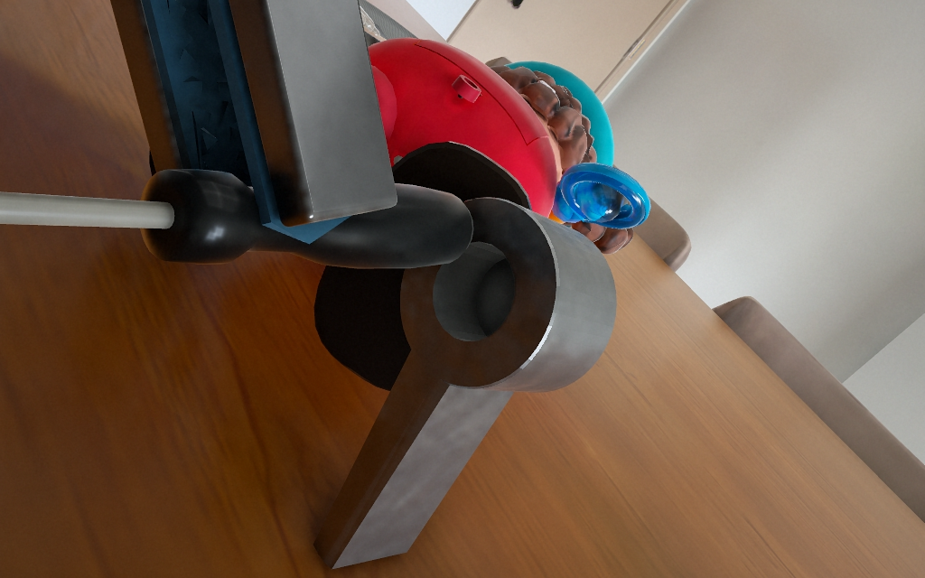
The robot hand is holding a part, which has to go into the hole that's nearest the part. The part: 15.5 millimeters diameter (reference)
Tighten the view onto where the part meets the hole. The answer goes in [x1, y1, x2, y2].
[270, 40, 610, 380]
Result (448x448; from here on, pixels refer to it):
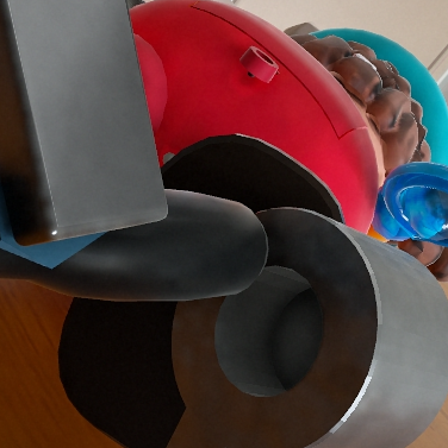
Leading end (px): (240, 248)
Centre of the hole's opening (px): (266, 330)
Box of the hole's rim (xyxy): [214, 266, 322, 396]
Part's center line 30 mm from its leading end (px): (110, 242)
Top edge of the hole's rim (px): (285, 266)
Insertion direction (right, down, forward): [0.59, 0.14, 0.80]
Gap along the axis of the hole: 2 mm
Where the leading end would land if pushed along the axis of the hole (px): (246, 250)

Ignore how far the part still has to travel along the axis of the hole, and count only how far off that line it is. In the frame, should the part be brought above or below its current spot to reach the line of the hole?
Below

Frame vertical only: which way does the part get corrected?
Toward the bottom

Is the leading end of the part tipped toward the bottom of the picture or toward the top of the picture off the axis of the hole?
Up

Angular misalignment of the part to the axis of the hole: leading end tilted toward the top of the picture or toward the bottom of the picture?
Up

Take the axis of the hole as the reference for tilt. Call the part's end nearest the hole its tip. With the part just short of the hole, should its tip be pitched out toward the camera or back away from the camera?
Out toward the camera

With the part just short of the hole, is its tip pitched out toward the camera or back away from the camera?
Back away from the camera

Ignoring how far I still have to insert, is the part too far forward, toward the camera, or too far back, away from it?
It's too far back.

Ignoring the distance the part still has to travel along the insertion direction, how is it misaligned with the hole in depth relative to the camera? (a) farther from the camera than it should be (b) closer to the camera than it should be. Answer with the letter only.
a
